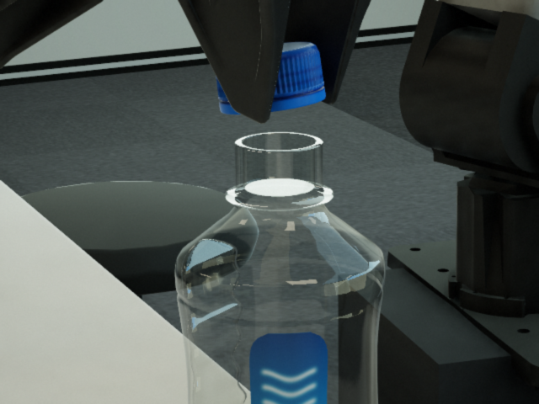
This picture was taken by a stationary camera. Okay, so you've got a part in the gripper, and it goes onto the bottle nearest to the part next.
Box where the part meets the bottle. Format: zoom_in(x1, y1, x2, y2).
zoom_in(140, 20, 340, 220)
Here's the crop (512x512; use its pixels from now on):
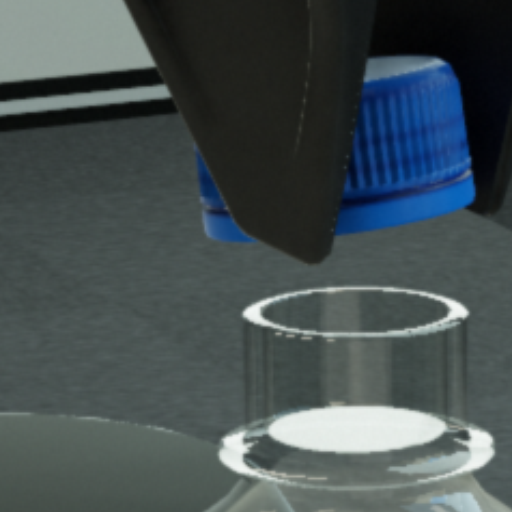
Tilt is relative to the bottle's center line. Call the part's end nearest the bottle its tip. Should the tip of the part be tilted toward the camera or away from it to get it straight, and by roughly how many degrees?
Away from the camera, 4°
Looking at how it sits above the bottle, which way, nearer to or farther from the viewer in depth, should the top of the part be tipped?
Toward the viewer
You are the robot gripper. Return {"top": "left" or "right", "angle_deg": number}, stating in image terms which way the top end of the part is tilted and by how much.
{"top": "left", "angle_deg": 7}
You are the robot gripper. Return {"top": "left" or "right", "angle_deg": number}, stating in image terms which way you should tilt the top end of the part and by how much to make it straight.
{"top": "right", "angle_deg": 7}
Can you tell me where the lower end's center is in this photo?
x=340, y=216
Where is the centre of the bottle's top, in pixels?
x=355, y=310
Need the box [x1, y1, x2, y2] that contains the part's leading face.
[206, 190, 475, 242]
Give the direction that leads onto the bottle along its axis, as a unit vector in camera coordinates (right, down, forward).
[0.01, 0.96, 0.27]
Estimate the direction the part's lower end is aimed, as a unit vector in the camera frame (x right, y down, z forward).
[0.13, 0.97, 0.19]
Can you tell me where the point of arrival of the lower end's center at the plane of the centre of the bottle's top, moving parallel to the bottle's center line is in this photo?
x=341, y=308
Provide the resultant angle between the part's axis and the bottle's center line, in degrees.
8
